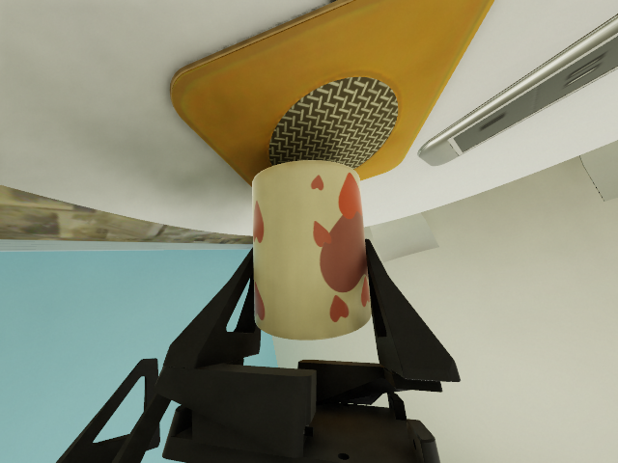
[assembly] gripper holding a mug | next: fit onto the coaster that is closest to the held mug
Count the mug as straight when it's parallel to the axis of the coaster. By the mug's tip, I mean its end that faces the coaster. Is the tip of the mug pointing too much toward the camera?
Yes
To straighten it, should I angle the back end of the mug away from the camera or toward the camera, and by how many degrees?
Toward the camera, 8 degrees
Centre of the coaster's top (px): (332,146)
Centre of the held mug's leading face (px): (305,182)
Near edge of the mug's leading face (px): (288,160)
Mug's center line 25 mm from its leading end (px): (307,214)
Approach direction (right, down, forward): [-0.27, -0.93, 0.26]
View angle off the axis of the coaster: 54°
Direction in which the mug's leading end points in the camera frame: [-0.05, -1.00, 0.07]
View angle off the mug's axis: 71°
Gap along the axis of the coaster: 20.9 mm
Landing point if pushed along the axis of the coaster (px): (299,160)
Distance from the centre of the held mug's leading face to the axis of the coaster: 27.8 mm
